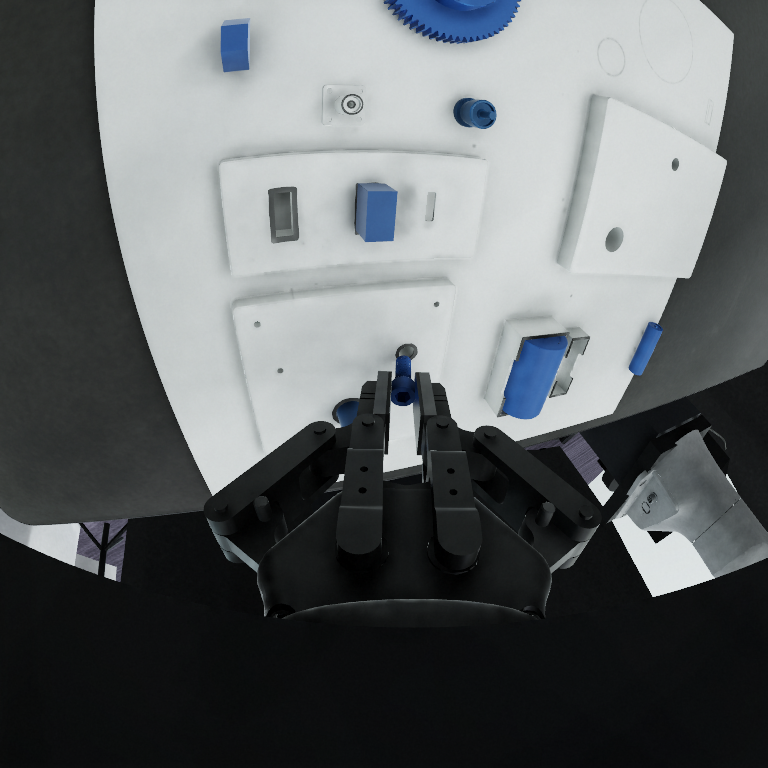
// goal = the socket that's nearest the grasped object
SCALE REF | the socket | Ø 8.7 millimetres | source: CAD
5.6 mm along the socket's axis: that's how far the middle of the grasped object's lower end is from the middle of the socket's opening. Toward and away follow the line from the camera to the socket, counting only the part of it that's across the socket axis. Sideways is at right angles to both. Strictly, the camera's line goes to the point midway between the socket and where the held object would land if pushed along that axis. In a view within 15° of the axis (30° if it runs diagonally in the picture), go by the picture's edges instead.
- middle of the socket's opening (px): (406,352)
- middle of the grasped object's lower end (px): (403,360)
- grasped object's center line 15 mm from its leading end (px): (402,378)
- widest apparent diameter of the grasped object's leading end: 15 px
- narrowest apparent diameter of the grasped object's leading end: 12 px
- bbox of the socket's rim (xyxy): [398, 346, 414, 359]
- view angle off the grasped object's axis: 37°
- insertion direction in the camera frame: [-0.29, -0.63, 0.72]
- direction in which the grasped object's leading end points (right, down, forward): [0.05, -0.65, 0.76]
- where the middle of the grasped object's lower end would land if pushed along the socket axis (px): (400,354)

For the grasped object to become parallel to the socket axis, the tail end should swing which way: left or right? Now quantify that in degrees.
18° right

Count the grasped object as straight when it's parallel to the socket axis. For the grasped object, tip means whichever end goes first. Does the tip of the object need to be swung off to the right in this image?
No.

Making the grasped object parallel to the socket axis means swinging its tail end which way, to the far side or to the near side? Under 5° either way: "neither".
far side

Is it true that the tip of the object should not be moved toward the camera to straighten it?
No
